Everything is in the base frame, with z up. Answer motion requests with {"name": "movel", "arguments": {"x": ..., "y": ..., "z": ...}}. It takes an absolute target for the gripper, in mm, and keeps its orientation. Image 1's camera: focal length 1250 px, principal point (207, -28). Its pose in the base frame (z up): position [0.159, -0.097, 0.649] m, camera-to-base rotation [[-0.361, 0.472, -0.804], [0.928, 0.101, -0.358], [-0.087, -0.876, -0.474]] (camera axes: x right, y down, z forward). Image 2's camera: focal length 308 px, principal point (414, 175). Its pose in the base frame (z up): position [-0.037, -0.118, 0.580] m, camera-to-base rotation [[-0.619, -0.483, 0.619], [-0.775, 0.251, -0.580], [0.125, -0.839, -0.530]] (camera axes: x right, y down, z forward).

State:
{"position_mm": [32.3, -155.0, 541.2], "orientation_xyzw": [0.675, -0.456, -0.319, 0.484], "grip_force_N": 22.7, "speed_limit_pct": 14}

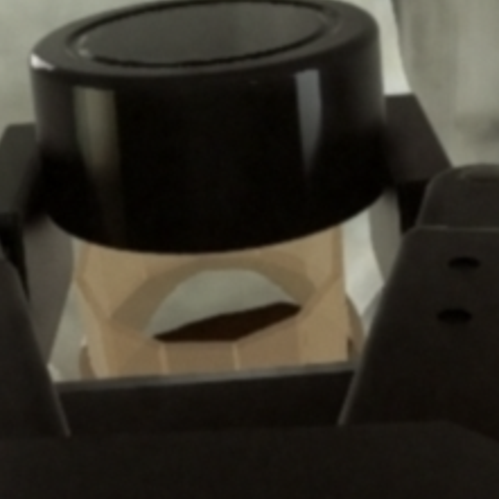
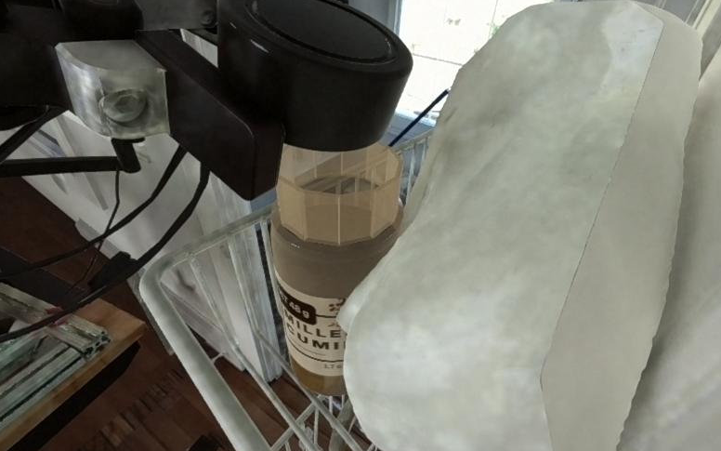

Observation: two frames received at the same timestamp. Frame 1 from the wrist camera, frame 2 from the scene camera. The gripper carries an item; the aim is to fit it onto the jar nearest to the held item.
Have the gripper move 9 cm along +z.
{"name": "movel", "arguments": {"x": 32.3, "y": -155.0, "z": 631.2}}
